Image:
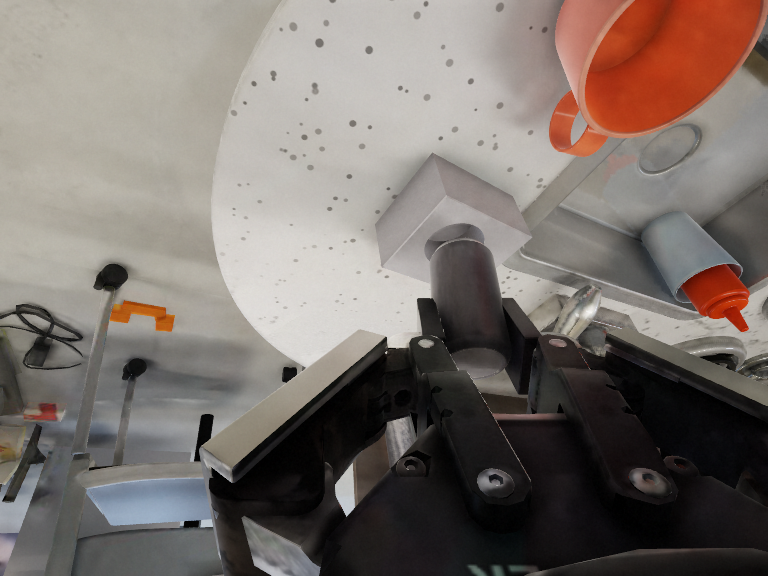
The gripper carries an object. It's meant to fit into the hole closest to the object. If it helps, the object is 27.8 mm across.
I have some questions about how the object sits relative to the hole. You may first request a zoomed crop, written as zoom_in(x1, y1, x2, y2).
zoom_in(280, 110, 600, 430)
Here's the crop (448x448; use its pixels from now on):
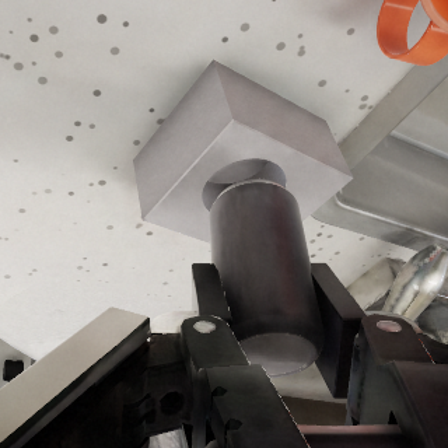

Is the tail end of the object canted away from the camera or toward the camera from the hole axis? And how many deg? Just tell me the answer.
Toward, 6°

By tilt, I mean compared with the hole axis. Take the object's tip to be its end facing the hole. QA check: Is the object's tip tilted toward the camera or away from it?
The tip is tilted 6° away from the camera.

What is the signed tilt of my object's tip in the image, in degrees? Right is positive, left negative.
7°

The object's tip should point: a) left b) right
a

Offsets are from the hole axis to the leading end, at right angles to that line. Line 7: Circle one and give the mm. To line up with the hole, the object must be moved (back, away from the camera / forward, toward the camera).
Back, away from the camera, 15.0 mm
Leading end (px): (252, 206)
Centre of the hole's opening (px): (244, 190)
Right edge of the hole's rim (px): (285, 176)
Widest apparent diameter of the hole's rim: 87 px
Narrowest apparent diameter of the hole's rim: 56 px
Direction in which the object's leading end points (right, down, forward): [0.03, -0.75, 0.66]
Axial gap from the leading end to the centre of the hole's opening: 20.8 mm
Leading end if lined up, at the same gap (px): (257, 234)
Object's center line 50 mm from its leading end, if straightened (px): (296, 346)
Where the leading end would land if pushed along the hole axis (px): (238, 161)
